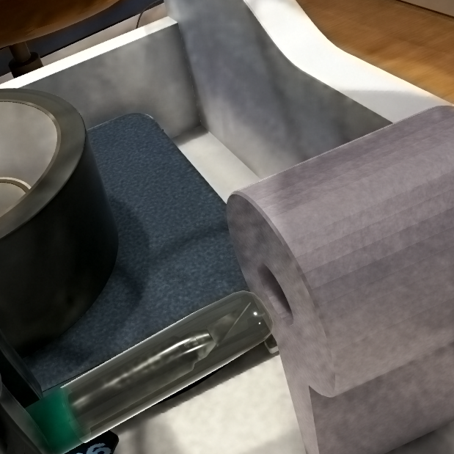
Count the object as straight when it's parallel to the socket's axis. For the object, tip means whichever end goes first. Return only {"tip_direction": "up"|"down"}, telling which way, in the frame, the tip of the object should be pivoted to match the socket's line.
{"tip_direction": "down"}

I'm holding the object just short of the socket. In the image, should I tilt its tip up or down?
Down

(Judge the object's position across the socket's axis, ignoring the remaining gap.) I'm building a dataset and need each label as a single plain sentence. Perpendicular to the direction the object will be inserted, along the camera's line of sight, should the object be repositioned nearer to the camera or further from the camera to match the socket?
It should be repositioned further from the camera.

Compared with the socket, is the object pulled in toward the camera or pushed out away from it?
Pulled in

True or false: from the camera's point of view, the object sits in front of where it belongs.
True

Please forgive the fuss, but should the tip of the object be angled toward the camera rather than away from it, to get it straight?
No

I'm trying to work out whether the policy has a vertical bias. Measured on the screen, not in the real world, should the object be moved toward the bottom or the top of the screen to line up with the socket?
Top

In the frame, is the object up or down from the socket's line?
It's down from the line in the frame.
